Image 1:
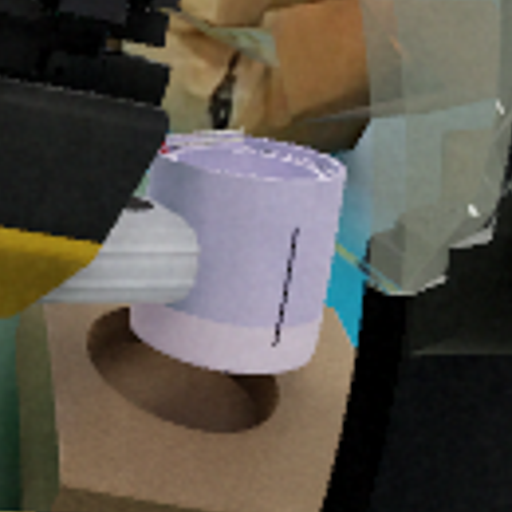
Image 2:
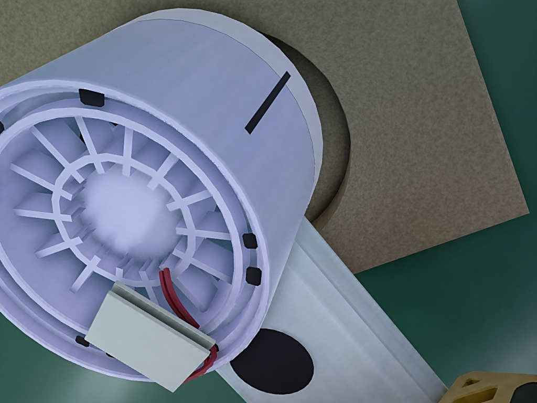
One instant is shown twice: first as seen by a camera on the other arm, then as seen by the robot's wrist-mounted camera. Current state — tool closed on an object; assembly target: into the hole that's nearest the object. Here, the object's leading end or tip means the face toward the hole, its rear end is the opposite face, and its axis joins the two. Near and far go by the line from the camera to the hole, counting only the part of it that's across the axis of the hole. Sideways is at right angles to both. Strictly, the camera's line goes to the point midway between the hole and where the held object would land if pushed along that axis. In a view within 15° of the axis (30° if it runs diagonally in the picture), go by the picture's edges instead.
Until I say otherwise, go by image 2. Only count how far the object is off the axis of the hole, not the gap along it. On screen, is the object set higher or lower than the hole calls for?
higher

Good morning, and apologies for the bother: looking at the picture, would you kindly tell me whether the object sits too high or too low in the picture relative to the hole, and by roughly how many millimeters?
Too high, by 8.4 mm

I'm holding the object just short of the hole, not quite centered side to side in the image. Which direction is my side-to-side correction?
Rightward.

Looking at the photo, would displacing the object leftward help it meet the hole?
No

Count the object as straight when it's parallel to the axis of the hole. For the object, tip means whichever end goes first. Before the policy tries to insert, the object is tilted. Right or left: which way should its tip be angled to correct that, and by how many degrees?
Left, 7.3 degrees

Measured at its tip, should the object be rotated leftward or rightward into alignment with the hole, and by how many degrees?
Leftward, 7.3°

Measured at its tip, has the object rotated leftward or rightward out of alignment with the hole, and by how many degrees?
Rightward, 7.3°

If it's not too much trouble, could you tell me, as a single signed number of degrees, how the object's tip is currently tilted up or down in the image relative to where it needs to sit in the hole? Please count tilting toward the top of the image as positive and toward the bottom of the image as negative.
+9.1°
